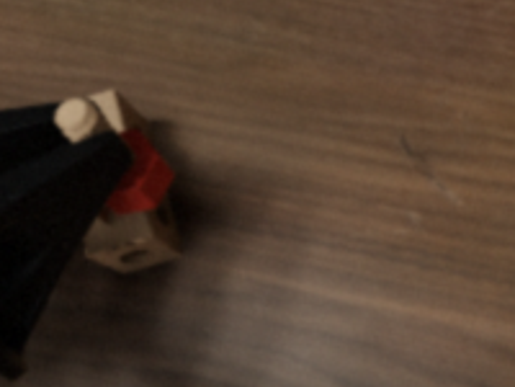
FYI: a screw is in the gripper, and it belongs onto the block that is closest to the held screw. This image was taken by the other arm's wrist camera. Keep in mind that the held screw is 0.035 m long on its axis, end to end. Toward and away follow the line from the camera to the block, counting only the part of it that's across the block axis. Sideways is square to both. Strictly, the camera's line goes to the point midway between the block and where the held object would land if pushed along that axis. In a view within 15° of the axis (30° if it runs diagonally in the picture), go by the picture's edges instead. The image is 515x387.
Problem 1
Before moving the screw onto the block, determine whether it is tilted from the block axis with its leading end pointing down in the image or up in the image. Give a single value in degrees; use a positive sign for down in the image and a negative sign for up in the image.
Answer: 9.3

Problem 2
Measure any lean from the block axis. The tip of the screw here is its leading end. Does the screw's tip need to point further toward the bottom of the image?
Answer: No

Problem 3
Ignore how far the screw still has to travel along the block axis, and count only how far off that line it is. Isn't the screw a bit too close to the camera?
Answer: Yes

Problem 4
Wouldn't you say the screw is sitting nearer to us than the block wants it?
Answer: Yes

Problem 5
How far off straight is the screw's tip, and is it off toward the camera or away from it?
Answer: 11.1°, toward the camera

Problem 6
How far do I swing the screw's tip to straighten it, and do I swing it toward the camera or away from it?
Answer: 11.1°, away from the camera

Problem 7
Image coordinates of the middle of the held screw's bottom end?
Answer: (138, 183)

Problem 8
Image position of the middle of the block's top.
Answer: (99, 172)

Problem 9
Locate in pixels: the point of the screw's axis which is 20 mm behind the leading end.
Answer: (103, 145)

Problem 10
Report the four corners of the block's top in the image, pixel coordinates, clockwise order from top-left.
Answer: (47, 108), (113, 87), (153, 237), (85, 258)

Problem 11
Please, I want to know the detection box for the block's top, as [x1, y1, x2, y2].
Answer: [47, 87, 153, 258]

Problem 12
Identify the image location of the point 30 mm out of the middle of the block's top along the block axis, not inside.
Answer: (47, 136)

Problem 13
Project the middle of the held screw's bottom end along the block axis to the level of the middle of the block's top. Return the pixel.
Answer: (159, 198)

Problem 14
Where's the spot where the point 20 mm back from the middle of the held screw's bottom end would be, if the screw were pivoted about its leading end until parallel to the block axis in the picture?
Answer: (105, 159)
